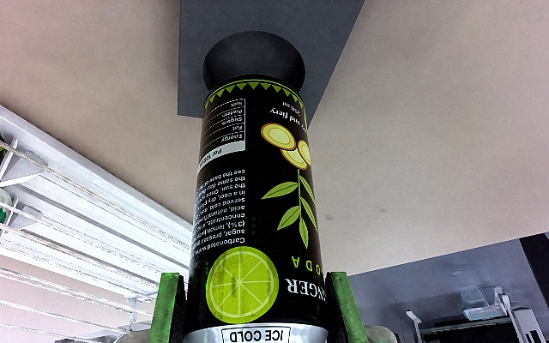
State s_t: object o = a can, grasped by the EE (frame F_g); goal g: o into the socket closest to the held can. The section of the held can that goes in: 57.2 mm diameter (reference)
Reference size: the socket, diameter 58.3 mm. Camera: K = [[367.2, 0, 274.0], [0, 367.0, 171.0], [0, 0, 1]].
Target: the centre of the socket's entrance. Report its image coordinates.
[254, 76]

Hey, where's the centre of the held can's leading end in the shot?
[254, 103]

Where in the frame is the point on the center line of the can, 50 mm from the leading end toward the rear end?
[255, 176]

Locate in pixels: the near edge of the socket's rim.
[253, 30]

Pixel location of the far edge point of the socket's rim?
[254, 112]

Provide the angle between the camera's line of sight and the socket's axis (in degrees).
39.6 deg

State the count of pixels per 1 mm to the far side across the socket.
1.4

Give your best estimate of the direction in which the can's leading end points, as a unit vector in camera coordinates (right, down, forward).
[-0.04, -0.84, 0.54]

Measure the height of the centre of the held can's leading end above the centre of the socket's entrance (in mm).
10.8 mm

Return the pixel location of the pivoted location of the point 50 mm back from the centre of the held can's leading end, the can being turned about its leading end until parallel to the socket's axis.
[254, 173]

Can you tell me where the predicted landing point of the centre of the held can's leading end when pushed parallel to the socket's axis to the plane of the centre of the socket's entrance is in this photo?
[254, 90]

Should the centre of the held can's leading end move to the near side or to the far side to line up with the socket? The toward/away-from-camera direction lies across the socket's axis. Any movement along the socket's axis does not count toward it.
Near side

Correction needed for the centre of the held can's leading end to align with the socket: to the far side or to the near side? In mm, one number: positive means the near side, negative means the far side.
10.5

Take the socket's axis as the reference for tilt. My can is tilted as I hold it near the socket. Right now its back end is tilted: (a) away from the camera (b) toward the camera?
a

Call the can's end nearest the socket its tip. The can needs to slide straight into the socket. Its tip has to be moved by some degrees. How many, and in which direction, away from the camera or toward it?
3.4 degrees, away from the camera.
